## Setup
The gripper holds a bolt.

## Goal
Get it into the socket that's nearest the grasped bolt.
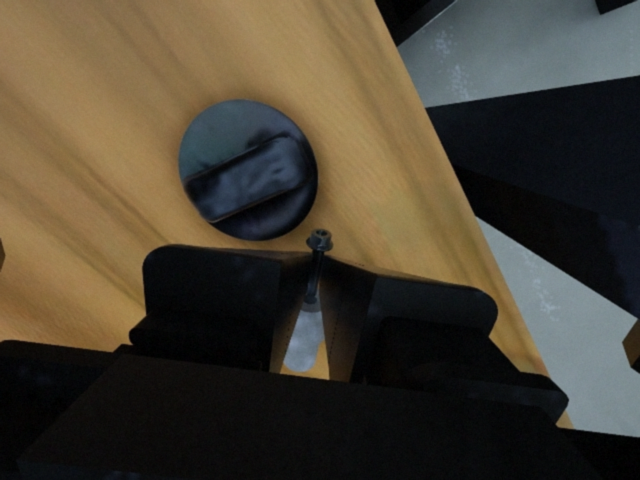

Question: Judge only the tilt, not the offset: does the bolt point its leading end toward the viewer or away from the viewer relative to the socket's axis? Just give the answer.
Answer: away

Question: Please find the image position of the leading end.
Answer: (311, 293)

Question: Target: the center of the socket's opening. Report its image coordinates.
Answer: (309, 299)

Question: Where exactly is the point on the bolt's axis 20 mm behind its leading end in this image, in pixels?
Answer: (316, 262)

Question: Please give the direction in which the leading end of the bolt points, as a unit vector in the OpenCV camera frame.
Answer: [-0.15, 0.87, 0.47]

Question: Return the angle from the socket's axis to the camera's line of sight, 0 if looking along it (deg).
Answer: 51

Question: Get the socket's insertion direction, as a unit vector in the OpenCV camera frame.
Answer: [-0.16, 0.89, 0.43]

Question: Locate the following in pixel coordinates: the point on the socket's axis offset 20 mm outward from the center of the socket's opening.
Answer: (315, 267)

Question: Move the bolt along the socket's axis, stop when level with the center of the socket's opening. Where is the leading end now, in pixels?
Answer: (310, 297)

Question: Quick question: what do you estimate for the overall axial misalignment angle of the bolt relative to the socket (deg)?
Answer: 3

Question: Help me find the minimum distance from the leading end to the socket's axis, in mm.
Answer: 1.9
